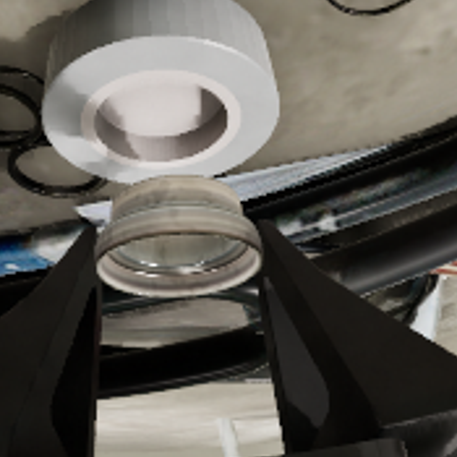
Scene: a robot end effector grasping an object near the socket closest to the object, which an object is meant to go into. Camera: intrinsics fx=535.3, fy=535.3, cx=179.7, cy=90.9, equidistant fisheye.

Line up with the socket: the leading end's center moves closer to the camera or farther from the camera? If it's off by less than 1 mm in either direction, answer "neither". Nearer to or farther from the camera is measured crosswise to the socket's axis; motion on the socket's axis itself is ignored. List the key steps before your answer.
Leading end at [175, 208], socket at [161, 124]
Gap along the axis ≈ 31.5 mm
Pushed straight in, it lands at [169, 114]
Its miss has a component of 10.3 px closer to the camera
Scale that way ≈ 2.06 px/mm
Offset = 10.3 / 2.06 = 5.0 mm
Answer: farther

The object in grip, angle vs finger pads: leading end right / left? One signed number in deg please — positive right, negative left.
0

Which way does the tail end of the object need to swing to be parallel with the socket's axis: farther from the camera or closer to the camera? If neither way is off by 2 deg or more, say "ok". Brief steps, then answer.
Leading end at [175, 208]
10 mm back along its center line: [177, 242]
If it were straight, that would be at [178, 242]
The difference has a component of 0.2 px closer to the camera
At about 1.64 px/mm, that's 0.2 / 1.64 = 0.1 mm
Its tail end leans asin(0.1 / 10) = 1° that way, so its leading end points farther from the camera
Answer: ok

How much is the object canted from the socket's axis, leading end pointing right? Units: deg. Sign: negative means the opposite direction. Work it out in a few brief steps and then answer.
Leading end at [175, 208]
10 mm back along its center line: [177, 242]
If it were straight, that would be at [178, 242]
The difference has a component of 0.4 px left
At about 3.98 px/mm, that's 0.4 / 3.98 = 0.1 mm
Its tail end leans asin(0.1 / 10) = 1° that way, so its leading end points right
Answer: +1
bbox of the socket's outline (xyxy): [93, 79, 228, 162]
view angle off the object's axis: 61 deg
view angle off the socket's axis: 53 deg
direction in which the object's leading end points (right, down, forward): [-0.05, -0.75, 0.66]
